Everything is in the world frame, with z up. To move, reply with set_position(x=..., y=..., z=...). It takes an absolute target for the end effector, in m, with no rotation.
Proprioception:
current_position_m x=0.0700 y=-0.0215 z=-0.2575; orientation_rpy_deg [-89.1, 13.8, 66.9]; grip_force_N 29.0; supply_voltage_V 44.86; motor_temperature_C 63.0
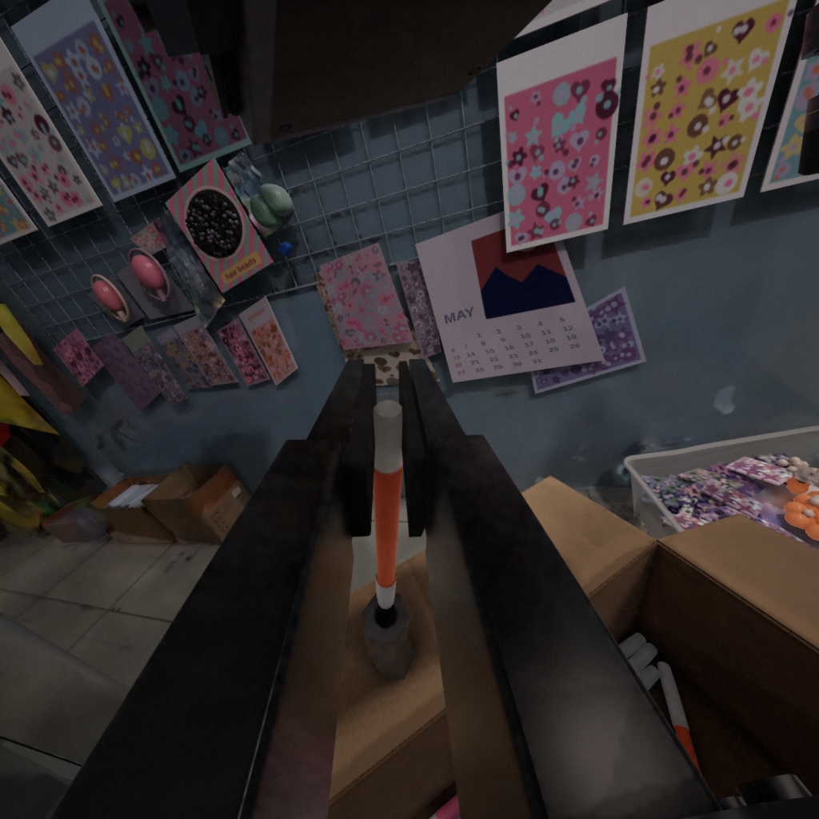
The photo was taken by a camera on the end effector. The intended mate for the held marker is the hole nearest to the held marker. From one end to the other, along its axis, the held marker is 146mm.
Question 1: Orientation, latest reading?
[-89.1, 13.8, 66.9]
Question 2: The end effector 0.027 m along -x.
set_position(x=0.0430, y=-0.0215, z=-0.2575)
